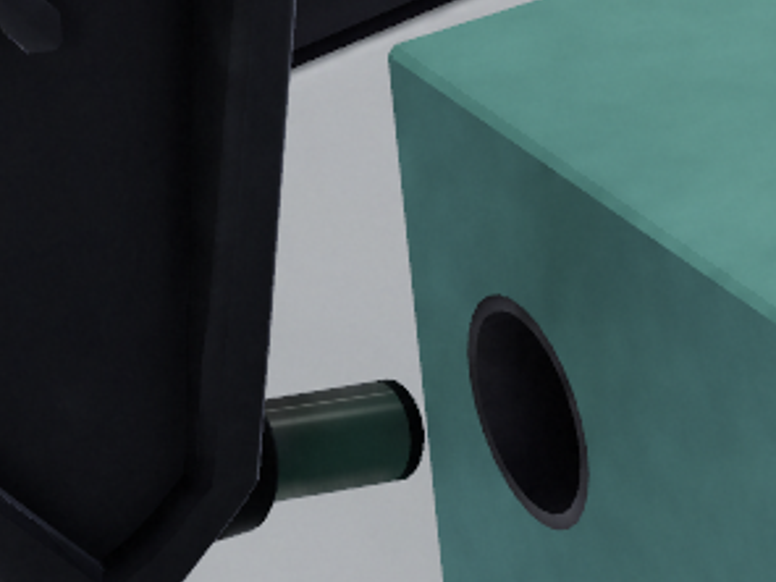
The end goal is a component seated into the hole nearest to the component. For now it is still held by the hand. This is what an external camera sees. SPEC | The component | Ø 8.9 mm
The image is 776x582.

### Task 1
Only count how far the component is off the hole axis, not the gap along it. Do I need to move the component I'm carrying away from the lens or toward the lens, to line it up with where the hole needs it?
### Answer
I need to move it toward the lens.
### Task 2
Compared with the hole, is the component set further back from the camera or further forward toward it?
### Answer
Further back
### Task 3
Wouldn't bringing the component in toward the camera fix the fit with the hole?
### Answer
Yes
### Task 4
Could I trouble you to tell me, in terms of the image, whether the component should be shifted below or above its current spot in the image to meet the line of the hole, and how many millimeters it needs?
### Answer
Below, 1.3 mm
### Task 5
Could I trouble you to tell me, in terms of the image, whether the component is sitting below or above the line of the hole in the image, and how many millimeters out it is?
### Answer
Above, 1.3 mm
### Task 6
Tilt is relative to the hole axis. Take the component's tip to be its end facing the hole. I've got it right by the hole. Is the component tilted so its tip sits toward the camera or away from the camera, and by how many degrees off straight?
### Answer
Tip away from the camera, 10.3°
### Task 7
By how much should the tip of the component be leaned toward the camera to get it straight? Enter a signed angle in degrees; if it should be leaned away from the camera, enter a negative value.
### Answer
10.3°
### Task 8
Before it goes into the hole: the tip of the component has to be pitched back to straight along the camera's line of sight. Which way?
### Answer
Toward the lens
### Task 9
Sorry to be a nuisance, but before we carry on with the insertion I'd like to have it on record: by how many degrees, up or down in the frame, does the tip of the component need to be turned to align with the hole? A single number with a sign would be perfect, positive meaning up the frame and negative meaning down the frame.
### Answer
+7.5°
